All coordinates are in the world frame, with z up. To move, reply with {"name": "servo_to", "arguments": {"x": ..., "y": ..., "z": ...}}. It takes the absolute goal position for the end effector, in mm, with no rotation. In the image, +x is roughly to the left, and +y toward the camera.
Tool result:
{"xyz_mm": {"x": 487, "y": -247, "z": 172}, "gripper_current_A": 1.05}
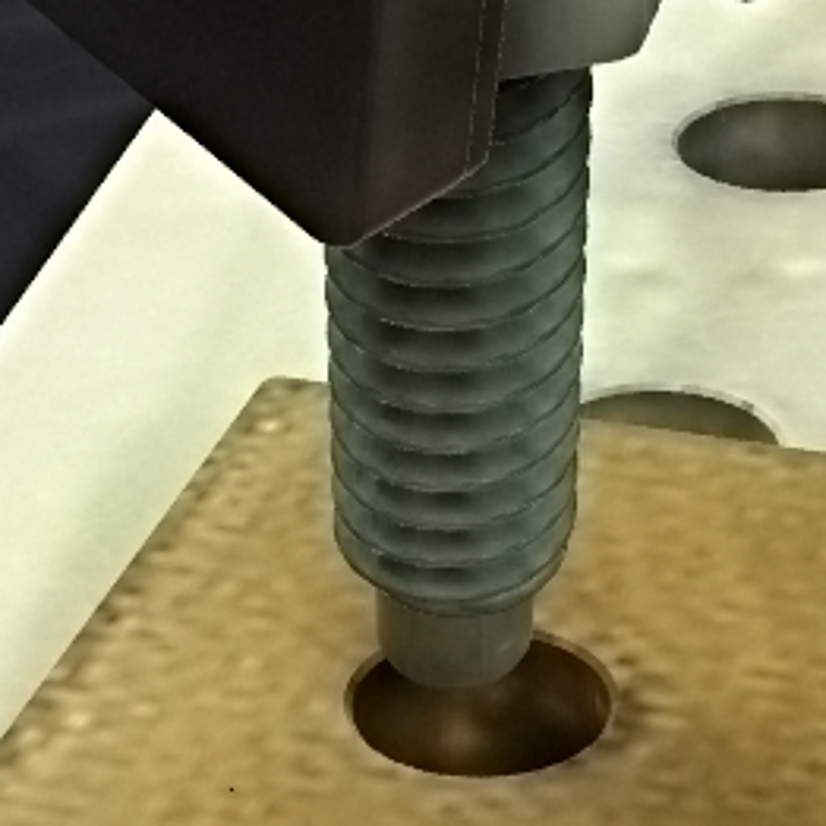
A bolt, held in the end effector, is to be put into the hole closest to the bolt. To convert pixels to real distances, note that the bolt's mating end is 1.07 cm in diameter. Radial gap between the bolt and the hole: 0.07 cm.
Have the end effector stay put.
{"name": "servo_to", "arguments": {"x": 487, "y": -247, "z": 172}}
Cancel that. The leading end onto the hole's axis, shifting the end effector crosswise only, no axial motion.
{"name": "servo_to", "arguments": {"x": 486, "y": -245, "z": 172}}
